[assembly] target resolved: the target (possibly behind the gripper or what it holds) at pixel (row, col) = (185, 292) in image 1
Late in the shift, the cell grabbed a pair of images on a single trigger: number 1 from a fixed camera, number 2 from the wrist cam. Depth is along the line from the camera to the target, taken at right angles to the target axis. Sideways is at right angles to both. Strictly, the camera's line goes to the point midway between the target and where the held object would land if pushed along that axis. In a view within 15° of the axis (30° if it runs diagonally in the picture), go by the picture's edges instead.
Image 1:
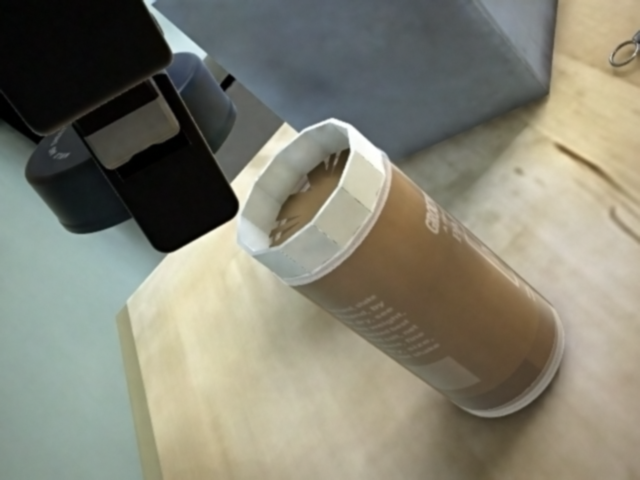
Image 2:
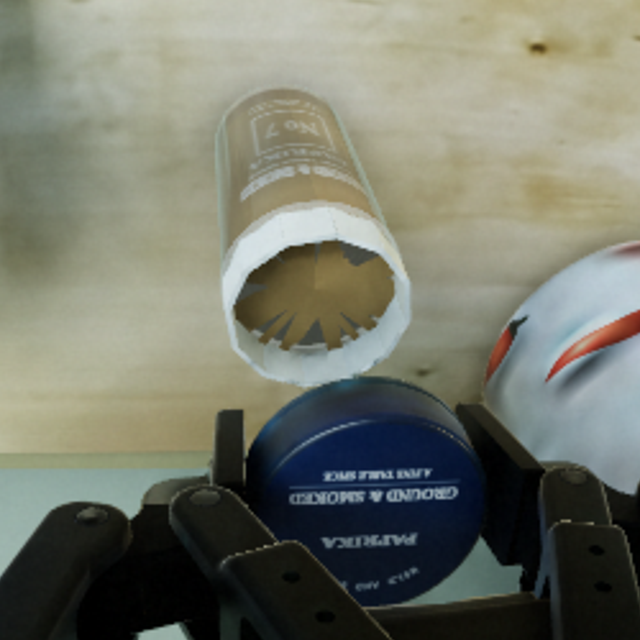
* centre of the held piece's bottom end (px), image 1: [148, 163]
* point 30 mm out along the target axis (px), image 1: [211, 118]
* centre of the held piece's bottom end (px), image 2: [358, 481]
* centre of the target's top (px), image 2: [320, 316]
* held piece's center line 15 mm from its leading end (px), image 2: [370, 522]
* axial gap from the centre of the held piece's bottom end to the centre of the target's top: 36.4 mm
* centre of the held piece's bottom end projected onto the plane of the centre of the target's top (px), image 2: [334, 372]
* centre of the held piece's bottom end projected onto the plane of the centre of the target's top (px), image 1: [253, 241]

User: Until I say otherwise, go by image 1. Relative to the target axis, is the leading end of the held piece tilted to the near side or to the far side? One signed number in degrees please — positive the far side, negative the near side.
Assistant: 1

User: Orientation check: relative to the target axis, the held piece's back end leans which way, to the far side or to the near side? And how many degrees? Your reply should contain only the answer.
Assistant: near side, 1 deg

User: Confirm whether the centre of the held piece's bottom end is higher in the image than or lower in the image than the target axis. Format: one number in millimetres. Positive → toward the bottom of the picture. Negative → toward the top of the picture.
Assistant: 18.7

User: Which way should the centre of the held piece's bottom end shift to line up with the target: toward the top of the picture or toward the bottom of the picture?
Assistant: up

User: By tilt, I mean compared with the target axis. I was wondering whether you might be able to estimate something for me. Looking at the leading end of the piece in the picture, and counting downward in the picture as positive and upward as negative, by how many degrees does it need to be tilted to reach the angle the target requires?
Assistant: -16°

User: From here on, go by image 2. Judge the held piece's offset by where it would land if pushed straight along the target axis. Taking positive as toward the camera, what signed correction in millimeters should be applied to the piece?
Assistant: +18.8 mm

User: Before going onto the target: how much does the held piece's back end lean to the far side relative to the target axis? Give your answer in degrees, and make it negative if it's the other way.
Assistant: -15

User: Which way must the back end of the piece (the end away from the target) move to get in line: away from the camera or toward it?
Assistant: Away from the camera
